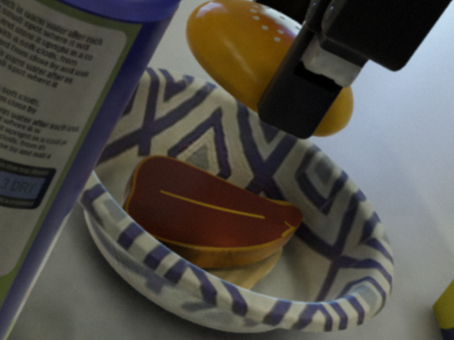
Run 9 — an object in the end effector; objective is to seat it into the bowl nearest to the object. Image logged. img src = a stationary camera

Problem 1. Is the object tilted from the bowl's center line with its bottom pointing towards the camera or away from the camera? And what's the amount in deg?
towards, 1°
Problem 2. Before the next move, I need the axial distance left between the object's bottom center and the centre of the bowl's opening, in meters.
0.0370 m
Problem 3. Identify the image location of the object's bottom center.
(264, 78)
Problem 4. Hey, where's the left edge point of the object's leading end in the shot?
(187, 25)
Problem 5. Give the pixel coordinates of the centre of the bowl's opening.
(237, 180)
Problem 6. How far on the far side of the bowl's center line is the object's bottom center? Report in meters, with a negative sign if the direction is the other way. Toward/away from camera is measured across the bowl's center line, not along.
0.0130
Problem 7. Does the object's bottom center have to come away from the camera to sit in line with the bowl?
no
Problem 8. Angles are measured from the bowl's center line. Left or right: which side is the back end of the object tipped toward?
Right
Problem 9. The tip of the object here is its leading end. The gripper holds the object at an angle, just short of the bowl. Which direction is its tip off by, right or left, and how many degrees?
Left, 2 degrees
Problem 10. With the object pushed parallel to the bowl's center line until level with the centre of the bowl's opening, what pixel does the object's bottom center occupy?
(220, 152)
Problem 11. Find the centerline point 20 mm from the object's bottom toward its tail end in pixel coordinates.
(292, 36)
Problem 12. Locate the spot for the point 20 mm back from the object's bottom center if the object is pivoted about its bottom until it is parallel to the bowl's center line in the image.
(290, 35)
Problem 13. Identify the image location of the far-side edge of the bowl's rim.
(271, 120)
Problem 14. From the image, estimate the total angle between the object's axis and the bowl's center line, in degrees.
2°
